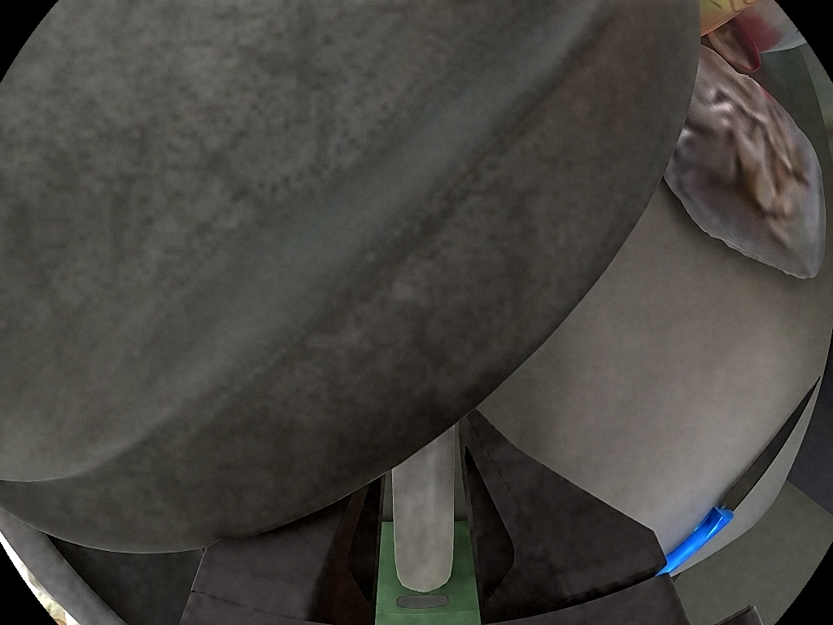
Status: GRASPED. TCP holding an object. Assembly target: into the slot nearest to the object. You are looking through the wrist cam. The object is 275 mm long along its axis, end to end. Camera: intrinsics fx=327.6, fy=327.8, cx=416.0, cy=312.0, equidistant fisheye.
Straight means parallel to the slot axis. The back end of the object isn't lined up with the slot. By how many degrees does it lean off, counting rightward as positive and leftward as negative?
-3°

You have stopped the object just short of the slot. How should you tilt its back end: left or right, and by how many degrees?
Right, 3°
